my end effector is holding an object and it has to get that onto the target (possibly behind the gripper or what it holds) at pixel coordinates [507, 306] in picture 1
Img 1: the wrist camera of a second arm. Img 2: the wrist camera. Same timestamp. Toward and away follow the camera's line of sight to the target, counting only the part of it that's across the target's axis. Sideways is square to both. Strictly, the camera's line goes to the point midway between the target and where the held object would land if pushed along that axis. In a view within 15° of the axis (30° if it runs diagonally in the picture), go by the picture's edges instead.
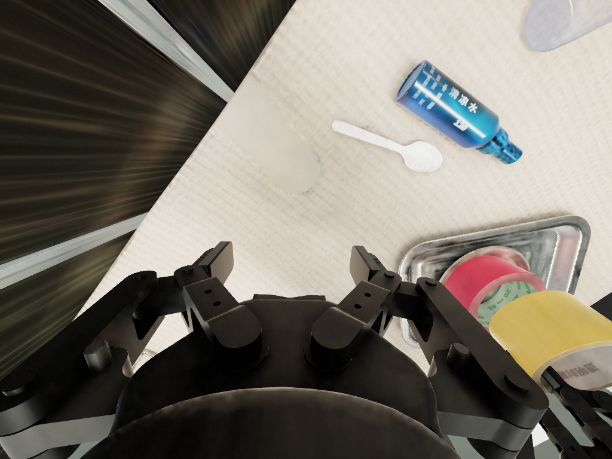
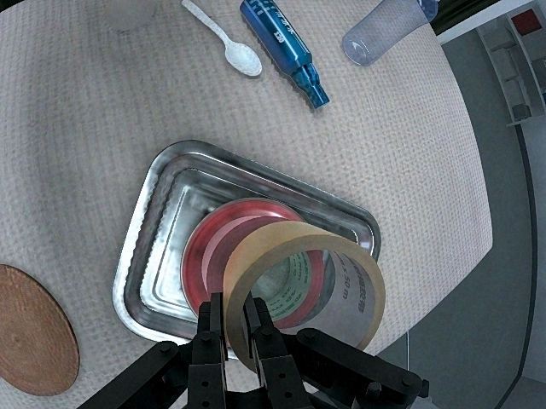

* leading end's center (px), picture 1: (531, 318)
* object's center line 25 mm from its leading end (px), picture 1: (553, 338)
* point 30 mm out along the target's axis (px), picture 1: (532, 324)
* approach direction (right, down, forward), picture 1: [-0.04, -0.32, 0.95]
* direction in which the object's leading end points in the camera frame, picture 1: [0.04, -0.47, 0.88]
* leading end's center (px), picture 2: (287, 283)
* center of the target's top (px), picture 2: (270, 278)
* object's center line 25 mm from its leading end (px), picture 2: (296, 296)
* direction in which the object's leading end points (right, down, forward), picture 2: [-0.19, -0.06, 0.98]
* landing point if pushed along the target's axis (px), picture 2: (274, 276)
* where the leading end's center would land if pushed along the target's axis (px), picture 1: (510, 304)
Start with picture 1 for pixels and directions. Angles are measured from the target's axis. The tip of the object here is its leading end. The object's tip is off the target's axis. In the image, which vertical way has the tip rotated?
Up
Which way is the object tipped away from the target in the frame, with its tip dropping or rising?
rising
